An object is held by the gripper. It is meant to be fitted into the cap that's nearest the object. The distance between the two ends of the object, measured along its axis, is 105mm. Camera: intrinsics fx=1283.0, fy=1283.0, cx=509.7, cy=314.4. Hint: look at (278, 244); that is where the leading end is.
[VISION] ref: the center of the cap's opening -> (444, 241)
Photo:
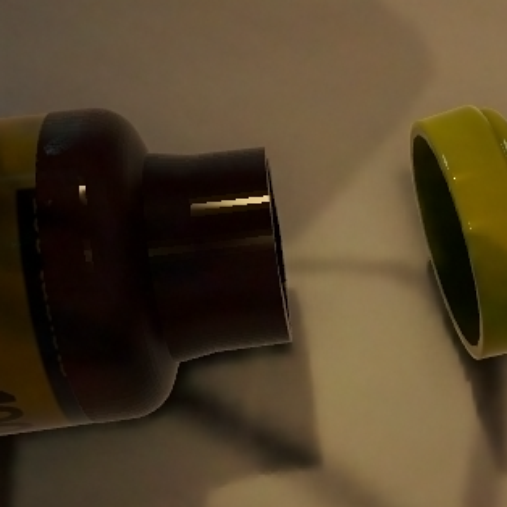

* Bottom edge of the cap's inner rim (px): (473, 347)
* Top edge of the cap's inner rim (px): (416, 135)
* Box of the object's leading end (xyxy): [264, 146, 291, 341]
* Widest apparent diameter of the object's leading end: 197 px
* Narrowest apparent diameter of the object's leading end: 7 px
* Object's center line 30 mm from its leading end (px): (84, 267)
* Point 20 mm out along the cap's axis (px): (324, 274)
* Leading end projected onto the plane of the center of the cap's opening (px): (432, 203)
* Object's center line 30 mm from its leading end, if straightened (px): (88, 294)
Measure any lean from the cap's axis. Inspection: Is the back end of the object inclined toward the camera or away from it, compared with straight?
The back end is inclined 4° away from the camera.
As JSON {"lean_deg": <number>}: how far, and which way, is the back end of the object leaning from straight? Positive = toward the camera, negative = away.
{"lean_deg": -4}
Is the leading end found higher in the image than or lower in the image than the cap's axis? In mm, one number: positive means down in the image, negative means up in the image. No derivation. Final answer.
-6
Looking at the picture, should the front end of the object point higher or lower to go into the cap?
higher
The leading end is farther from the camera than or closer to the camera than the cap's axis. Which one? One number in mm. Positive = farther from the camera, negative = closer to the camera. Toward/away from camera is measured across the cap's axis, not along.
2
